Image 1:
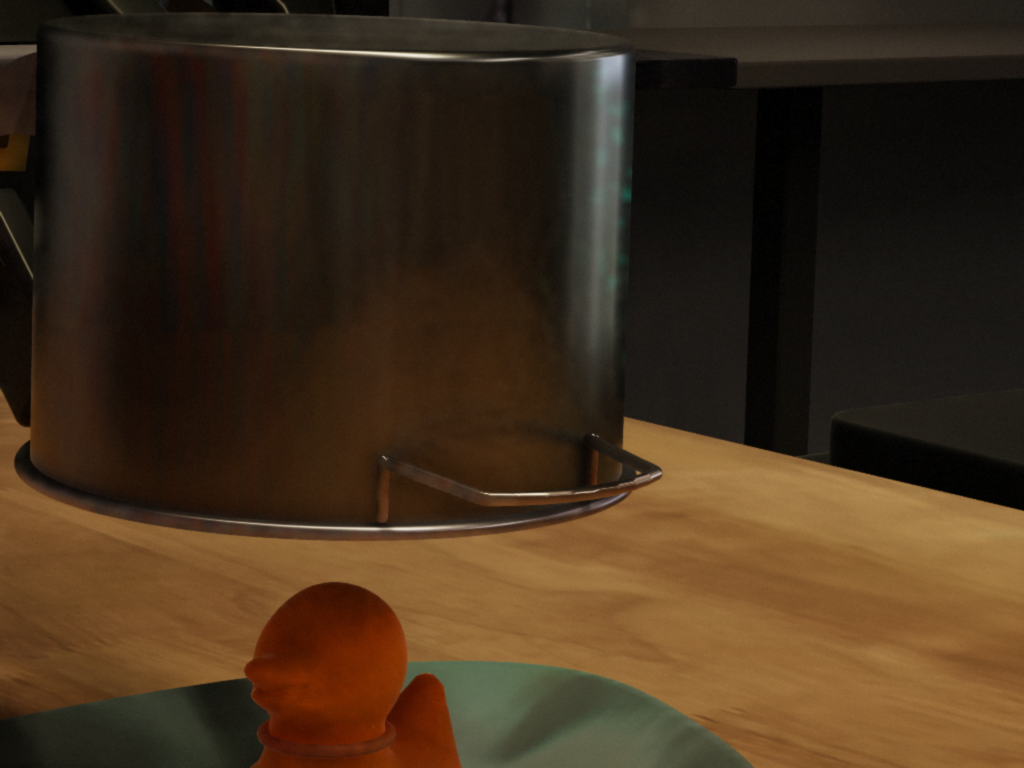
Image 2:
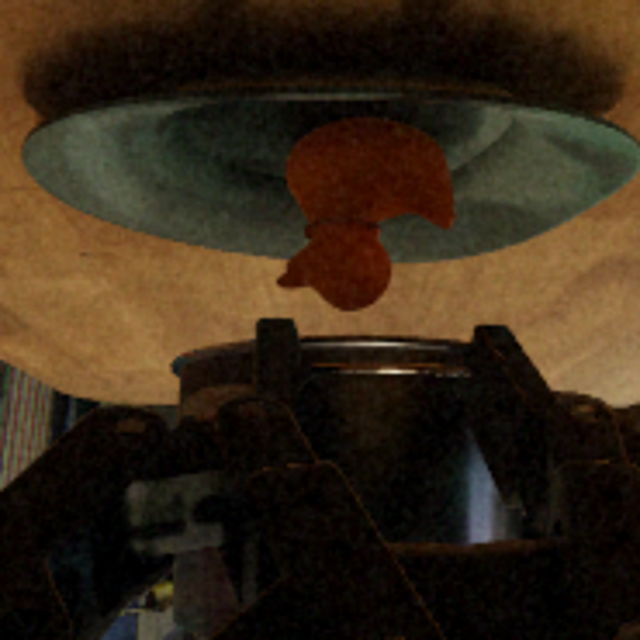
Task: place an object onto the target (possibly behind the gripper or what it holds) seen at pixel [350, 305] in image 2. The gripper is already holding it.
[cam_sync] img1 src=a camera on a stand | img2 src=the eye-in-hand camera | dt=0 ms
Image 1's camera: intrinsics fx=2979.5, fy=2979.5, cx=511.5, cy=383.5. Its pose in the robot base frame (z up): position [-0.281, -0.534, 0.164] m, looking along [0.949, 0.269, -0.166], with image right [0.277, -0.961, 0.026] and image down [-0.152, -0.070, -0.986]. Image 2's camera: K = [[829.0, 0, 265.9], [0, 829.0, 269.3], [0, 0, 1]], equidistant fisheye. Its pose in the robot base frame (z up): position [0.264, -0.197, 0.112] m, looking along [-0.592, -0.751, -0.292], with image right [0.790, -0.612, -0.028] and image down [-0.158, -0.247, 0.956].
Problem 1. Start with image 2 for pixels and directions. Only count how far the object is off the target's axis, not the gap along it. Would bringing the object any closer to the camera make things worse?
Yes

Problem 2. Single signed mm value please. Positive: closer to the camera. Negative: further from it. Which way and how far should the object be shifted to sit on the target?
-2.4

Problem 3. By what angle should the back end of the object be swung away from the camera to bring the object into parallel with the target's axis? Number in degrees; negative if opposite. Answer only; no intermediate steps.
-1

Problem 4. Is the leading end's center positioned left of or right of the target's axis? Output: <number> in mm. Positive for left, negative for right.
0.0

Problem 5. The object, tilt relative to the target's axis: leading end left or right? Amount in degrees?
0°

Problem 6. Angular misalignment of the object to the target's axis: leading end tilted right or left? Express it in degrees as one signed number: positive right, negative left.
0
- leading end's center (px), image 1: [327, 472]
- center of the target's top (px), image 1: [335, 591]
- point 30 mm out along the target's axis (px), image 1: [338, 401]
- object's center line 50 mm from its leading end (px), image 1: [335, 150]
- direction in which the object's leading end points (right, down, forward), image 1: [-0.04, 0.98, 0.17]
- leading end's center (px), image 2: [350, 369]
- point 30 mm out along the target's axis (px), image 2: [349, 413]
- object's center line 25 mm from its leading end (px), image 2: [349, 462]
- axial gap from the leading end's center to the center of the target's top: 18.5 mm
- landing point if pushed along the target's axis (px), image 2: [350, 303]
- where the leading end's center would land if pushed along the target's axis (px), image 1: [325, 588]

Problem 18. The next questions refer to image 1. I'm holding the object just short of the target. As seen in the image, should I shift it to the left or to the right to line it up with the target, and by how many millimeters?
To the right, 1.5 mm

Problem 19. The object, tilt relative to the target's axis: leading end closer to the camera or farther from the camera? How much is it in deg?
0°
